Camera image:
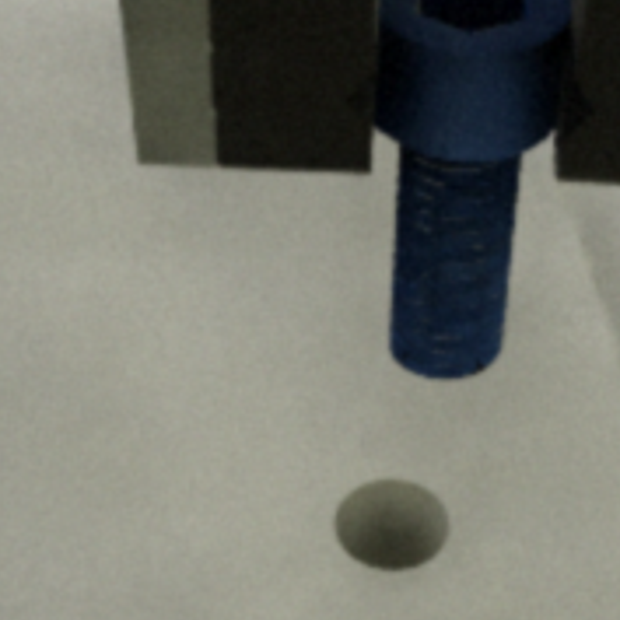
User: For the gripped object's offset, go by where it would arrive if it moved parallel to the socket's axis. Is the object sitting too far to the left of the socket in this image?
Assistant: No

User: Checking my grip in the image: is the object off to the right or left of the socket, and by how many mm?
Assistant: Right, 3.3 mm

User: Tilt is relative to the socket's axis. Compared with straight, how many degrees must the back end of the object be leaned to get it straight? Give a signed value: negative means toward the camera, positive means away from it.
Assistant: -6°
